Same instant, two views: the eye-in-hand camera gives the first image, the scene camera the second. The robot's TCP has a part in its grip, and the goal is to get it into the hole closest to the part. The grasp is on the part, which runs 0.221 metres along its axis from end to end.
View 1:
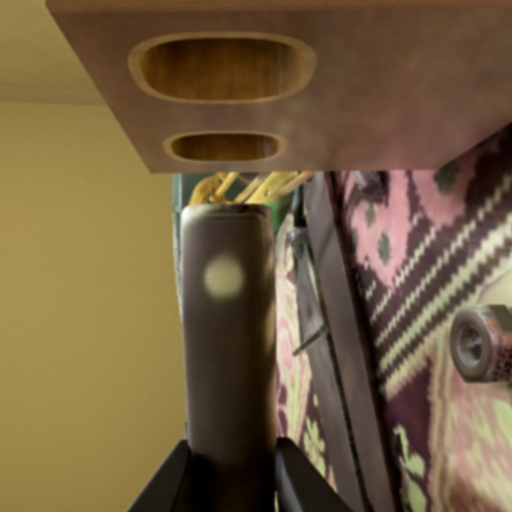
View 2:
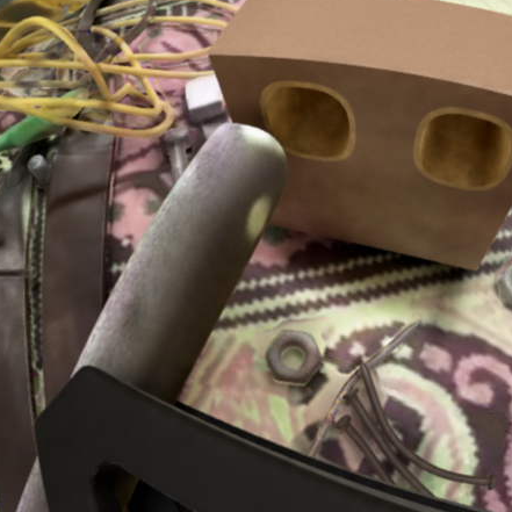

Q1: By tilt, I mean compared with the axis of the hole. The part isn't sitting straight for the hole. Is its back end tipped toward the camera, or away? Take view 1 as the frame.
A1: Away
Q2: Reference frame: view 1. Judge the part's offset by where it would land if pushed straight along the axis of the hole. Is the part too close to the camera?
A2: No.
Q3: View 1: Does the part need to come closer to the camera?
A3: Yes.
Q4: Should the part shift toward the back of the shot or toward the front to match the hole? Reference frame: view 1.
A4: Toward the front
